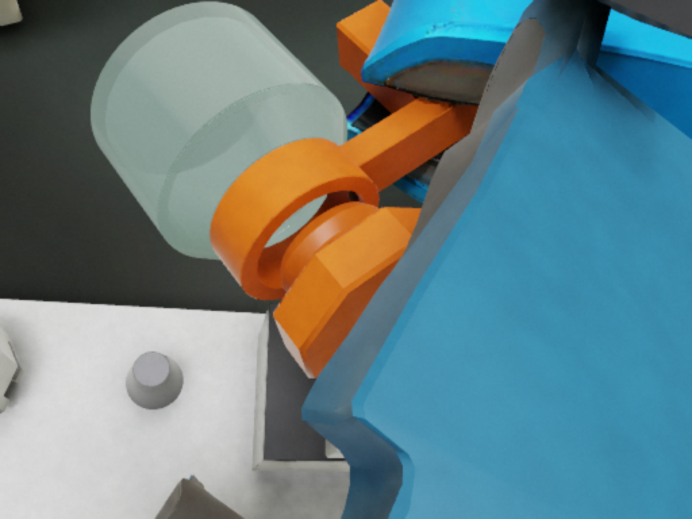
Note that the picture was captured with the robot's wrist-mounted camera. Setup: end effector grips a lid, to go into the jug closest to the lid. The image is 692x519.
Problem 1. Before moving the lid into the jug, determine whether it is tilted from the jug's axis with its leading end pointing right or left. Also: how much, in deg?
0°
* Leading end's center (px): (327, 244)
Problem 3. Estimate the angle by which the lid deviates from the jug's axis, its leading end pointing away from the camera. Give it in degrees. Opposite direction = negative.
0
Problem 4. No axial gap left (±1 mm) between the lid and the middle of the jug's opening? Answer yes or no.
Yes
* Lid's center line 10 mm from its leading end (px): (351, 272)
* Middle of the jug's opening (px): (313, 241)
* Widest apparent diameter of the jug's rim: 133 px
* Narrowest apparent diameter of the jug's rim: 63 px
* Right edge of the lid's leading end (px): (372, 206)
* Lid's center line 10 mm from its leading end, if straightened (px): (351, 272)
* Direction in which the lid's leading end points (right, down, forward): [-0.59, -0.69, 0.43]
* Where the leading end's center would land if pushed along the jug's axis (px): (326, 242)
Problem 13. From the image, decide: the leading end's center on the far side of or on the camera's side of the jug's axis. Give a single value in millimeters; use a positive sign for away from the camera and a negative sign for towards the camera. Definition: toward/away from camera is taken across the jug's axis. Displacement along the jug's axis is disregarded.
5
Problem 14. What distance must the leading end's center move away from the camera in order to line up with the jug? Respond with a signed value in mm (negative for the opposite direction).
-5
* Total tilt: 0°
